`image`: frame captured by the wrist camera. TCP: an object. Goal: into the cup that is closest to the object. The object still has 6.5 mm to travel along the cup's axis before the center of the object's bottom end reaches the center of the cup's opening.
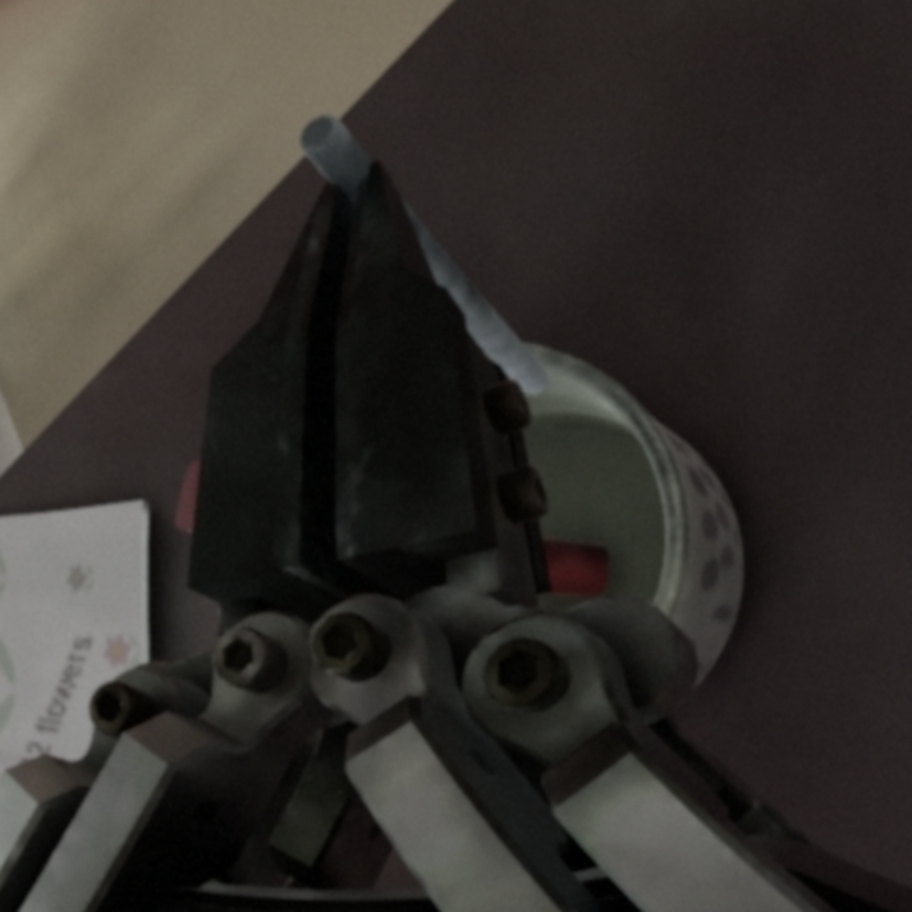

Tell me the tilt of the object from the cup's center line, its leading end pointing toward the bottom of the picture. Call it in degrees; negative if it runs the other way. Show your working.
Leading end at [536, 381]
50 mm back along its center line: [442, 278]
If it were straight, that would be at [446, 285]
The difference has a component of 7.3 px toward the top of the picture
At about 5.3 px/mm, that's 7.3 / 5.3 = 1.4 mm
Its back end leans asin(1.4 / 50) = 2° that way, so its leading end points toward the bottom of the picture
Answer: 2

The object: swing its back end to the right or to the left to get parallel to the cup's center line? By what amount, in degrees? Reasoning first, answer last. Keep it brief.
Leading end at [536, 381]
50 mm back along its center line: [442, 278]
If it were straight, that would be at [446, 285]
The difference has a component of 3.2 px to the left
At about 5.74 px/mm, that's 3.2 / 5.74 = 0.6 mm
Its back end leans asin(0.6 / 50) = 1° that way, so its leading end points to the right
Answer: right, 1°

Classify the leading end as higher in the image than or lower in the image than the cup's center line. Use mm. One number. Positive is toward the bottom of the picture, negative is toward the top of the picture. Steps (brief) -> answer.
Leading end at [536, 381], cup at [455, 540]
Gap along the axis ≈ 6.5 mm
Pushed straight in, it lands at [545, 390]
Its miss has a component of 139.7 px toward the top of the picture
Scale that way ≈ 4.29 px/mm
Offset = 139.7 / 4.29 = 32.6 mm
Answer: -32.6

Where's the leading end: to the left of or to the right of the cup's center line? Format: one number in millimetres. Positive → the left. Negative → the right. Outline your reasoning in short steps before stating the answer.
Leading end at [536, 381], cup at [455, 540]
Gap along the axis ≈ 6.5 mm
Pushed straight in, it lands at [545, 390]
Its miss has a component of 94.4 px to the right
Scale that way ≈ 4.45 px/mm
Offset = 94.4 / 4.45 = 21.2 mm
Answer: -21.2
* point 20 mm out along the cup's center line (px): [416, 526]
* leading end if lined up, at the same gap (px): [443, 536]
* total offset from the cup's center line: 38.9 mm
